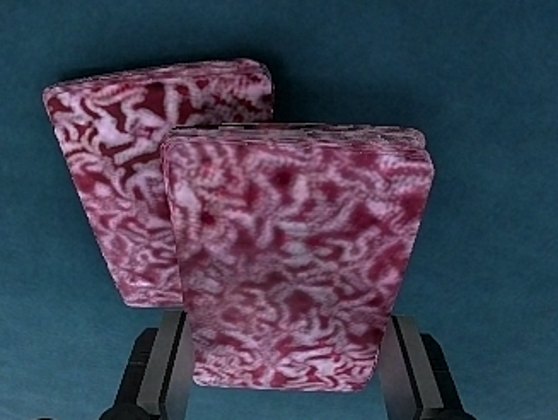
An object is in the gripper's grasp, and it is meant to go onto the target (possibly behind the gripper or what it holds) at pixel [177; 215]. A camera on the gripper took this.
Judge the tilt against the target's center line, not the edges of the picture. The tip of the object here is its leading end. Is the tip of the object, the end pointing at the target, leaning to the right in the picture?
Yes
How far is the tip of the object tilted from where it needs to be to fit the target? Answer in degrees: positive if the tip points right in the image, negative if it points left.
+2°
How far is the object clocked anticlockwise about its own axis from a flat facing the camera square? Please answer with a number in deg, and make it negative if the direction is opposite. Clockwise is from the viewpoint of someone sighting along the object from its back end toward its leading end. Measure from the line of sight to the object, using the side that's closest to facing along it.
-2
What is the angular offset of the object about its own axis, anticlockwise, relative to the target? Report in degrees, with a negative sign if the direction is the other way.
-1
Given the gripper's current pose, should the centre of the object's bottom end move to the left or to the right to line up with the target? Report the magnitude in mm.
33.3 mm left
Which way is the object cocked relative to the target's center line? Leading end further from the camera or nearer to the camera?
further
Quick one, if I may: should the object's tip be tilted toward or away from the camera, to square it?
Toward
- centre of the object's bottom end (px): (291, 276)
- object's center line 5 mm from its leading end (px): (291, 289)
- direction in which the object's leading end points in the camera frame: [0.01, -0.72, 0.69]
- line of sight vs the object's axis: 43°
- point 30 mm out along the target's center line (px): (160, 295)
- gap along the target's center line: 19.4 mm
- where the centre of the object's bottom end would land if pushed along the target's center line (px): (289, 227)
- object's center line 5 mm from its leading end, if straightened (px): (291, 291)
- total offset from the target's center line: 33.3 mm
